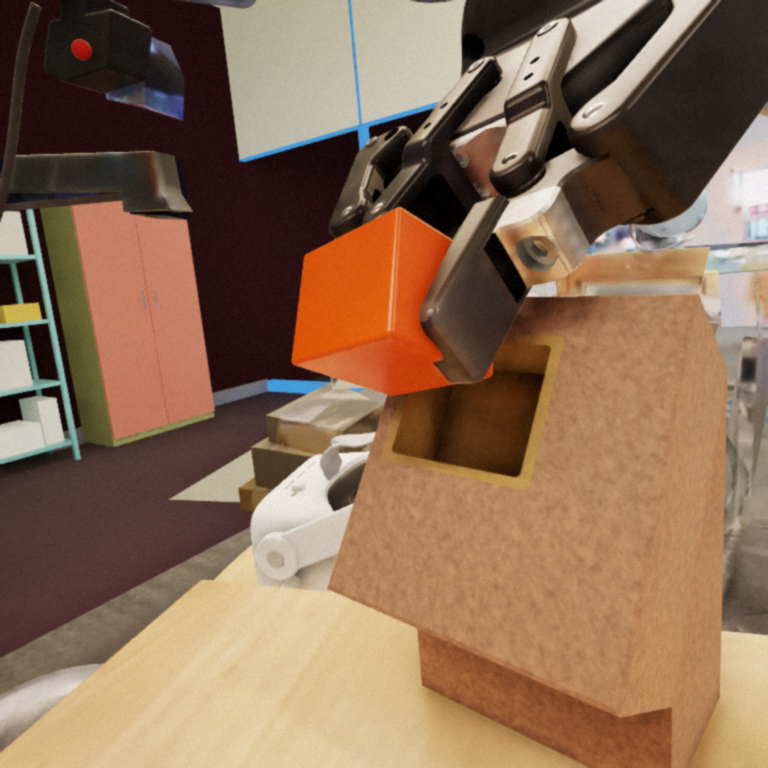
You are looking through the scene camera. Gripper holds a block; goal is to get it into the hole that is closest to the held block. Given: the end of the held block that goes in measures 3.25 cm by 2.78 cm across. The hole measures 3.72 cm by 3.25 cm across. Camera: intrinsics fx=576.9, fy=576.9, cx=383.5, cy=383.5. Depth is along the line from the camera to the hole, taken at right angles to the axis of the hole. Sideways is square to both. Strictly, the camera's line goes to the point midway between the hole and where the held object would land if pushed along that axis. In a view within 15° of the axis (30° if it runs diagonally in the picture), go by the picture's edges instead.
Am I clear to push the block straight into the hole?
Not yet. Swing the block's back end 11° up in the image and 4° toward the camera, pivoting on its leading end. Twist it 11° clockwise, as seen from its back end. Move the block 9.2 mm down in the image and 11.1 mm toward the camera. Then push it straight in.
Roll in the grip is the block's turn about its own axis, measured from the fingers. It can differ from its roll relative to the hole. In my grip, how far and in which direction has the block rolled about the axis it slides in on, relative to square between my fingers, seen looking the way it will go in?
8° counterclockwise
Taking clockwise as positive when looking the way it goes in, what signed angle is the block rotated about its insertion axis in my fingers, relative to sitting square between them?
-8°
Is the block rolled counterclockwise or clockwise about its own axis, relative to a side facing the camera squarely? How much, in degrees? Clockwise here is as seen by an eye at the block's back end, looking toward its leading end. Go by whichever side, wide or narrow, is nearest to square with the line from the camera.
counterclockwise, 30°
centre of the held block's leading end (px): x=442, y=335
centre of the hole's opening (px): x=466, y=401
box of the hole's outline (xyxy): [390, 340, 551, 478]
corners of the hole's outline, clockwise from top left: x=424, y=340, x=551, y=345, x=519, y=478, x=390, y=452
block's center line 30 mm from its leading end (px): x=350, y=294
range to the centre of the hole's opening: 14.6 cm
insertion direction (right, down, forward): [0.58, 0.36, 0.73]
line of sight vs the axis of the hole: 35°
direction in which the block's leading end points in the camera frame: [0.72, 0.24, 0.65]
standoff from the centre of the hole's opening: 10.3 mm
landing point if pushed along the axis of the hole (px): x=462, y=352
